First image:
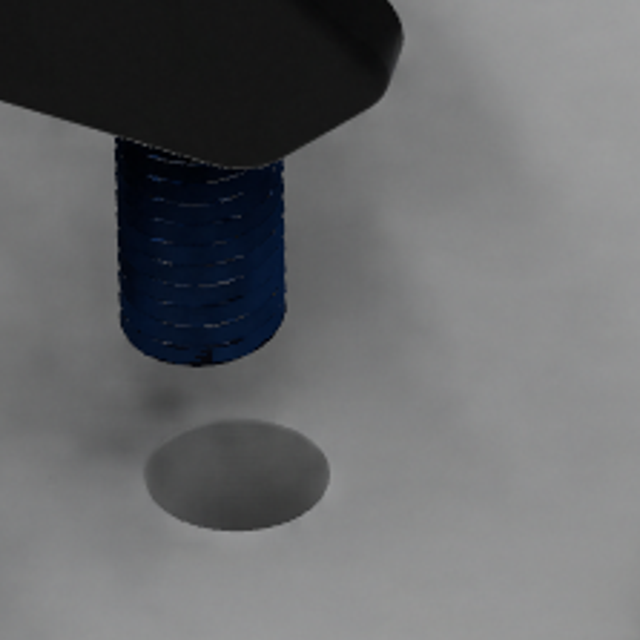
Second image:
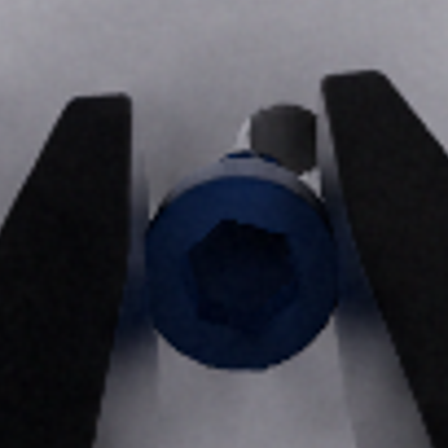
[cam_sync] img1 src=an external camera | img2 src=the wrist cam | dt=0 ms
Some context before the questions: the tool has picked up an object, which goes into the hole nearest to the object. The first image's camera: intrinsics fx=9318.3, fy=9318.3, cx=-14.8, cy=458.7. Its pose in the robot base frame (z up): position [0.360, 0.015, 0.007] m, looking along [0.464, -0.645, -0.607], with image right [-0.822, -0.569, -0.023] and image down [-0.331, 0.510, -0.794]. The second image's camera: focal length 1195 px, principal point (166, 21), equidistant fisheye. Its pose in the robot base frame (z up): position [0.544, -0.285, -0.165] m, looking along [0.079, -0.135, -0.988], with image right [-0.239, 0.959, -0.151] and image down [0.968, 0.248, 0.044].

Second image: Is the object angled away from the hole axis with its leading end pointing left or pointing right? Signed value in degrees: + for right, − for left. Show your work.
Leading end at (247, 197)
20 mm back along its center line: (242, 248)
If it were straight, that would be at (223, 251)
The difference has a component of 18.8 px right
At about 14.61 px/mm, that's 18.8 / 14.61 = 1.3 mm
Its rear end leans asin(1.3 / 20) = 4° that way, so its leading end points left
So: -4

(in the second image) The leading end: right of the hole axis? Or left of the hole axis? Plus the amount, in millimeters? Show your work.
Leading end at (247, 197), hole at (284, 153)
Gap along the axis ≈ 7.0 mm
Pushed straight in, it lands at (254, 182)
Its miss has a component of 29.9 px left
Scale that way ≈ 11.07 px/mm
Offset = 29.9 / 11.07 = 2.7 mm
So: Left, 2.7 mm

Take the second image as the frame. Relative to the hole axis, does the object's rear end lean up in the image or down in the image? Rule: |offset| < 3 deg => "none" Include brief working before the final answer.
Leading end at (247, 197)
20 mm back along its center line: (242, 248)
If it were straight, that would be at (223, 251)
The difference has a component of 3.7 px up in the image
At about 14.19 px/mm, that's 3.7 / 14.19 = 0.3 mm
Its rear end leans asin(0.3 / 20) = 1° that way, so its leading end points down in the image
So: none

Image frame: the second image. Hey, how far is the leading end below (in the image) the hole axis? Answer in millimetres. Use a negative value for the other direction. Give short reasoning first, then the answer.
Leading end at (247, 197), hole at (284, 153)
Gap along the axis ≈ 7.0 mm
Pushed straight in, it lands at (254, 182)
Its miss has a component of 29.2 px down in the image
Scale that way ≈ 10.93 px/mm
Offset = 29.2 / 10.93 = 2.7 mm
So: 2.7
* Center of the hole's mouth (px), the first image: (237, 472)
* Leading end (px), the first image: (202, 316)
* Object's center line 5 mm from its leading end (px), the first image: (200, 238)
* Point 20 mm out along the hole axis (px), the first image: (234, 140)
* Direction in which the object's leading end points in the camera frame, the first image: [0.03, 0.75, 0.66]
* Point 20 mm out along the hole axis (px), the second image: (269, 195)
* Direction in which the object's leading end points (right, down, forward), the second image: [0.09, -0.03, 1.00]
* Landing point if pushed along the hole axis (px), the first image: (204, 430)

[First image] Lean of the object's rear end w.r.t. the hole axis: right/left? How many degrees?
Left, 1 deg
